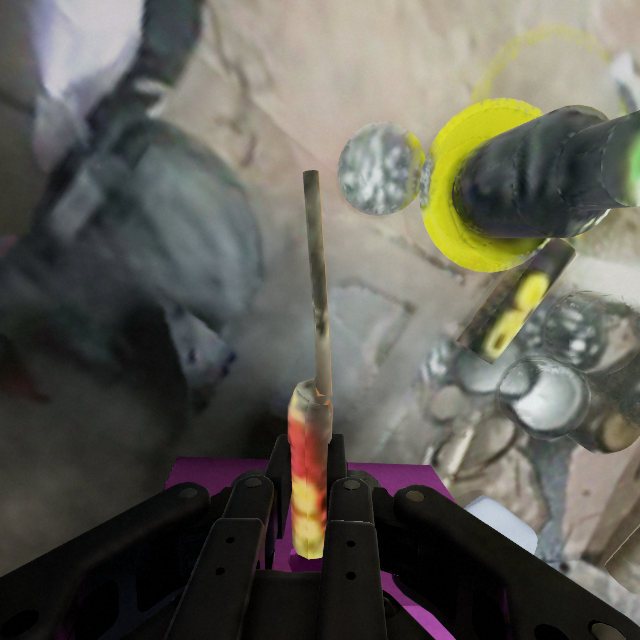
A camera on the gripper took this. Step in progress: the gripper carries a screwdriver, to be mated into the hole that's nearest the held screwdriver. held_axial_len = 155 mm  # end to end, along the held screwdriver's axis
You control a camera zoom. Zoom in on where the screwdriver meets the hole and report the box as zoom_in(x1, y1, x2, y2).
zoom_in(200, 370, 470, 640)
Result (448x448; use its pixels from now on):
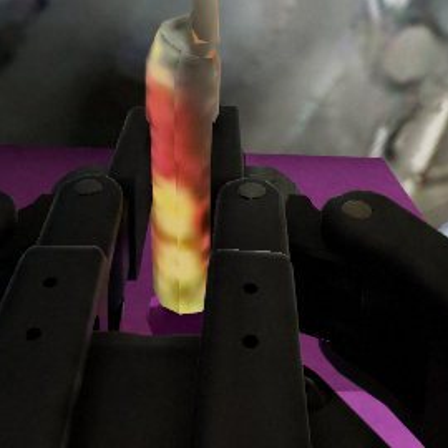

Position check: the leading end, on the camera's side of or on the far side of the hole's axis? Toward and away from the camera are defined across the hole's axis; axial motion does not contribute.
Camera's side

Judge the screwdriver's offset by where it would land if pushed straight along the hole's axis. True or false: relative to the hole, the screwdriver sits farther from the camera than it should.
False

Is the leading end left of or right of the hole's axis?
Right

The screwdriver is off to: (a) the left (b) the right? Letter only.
b

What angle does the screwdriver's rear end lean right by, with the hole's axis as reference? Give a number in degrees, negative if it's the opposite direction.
-8

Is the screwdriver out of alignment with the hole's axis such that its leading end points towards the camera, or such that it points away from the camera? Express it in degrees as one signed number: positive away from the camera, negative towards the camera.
+2

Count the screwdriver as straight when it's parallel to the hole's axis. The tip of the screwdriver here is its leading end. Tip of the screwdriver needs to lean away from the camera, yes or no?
No
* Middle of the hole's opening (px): (180, 316)
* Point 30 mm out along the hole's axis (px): (193, 222)
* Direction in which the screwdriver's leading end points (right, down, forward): [0.02, 0.97, 0.23]
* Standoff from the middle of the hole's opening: 13.9 mm
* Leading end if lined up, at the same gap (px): (186, 273)
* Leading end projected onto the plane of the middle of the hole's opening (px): (181, 329)
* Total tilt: 8 deg
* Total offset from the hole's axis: 4.1 mm
